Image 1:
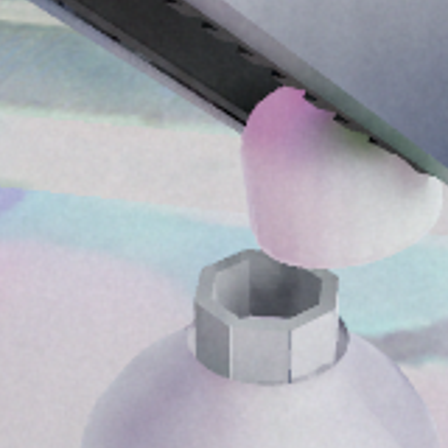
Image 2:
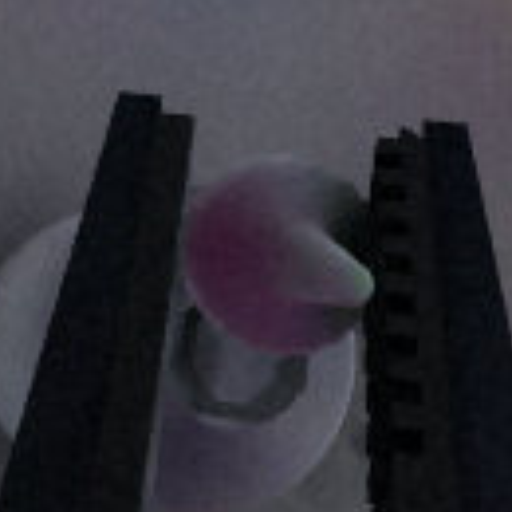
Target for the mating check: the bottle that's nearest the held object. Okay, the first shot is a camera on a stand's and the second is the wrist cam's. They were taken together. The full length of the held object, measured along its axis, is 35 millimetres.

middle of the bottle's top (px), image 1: [266, 288]
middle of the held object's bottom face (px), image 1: [346, 221]
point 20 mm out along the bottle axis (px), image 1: [267, 77]
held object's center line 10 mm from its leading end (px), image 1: [333, 124]
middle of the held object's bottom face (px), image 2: [268, 247]
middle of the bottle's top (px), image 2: [244, 351]
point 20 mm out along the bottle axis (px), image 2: [299, 350]
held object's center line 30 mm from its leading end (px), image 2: [332, 276]
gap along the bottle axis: 3.1 mm
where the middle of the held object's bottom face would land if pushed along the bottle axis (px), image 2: [260, 250]
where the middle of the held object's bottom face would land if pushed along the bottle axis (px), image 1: [345, 252]

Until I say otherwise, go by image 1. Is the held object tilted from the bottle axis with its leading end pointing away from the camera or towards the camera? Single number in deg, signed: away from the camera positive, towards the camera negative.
3.2

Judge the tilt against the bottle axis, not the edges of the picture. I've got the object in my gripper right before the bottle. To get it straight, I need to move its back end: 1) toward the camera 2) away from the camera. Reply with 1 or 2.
2

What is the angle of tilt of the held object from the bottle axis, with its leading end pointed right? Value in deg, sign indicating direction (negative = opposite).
8.4

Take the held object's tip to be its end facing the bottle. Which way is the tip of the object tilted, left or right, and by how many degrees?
Right, 8.4 degrees

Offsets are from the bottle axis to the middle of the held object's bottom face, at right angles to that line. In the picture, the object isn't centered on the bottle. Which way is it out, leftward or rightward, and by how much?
Rightward, 6.8 mm

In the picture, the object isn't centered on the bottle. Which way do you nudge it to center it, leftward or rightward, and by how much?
Leftward, 6.8 mm

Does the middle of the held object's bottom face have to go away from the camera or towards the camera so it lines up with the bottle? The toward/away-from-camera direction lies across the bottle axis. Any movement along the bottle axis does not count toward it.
towards

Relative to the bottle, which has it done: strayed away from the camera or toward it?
away

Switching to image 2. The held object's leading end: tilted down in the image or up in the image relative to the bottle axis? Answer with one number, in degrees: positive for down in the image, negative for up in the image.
-7.7
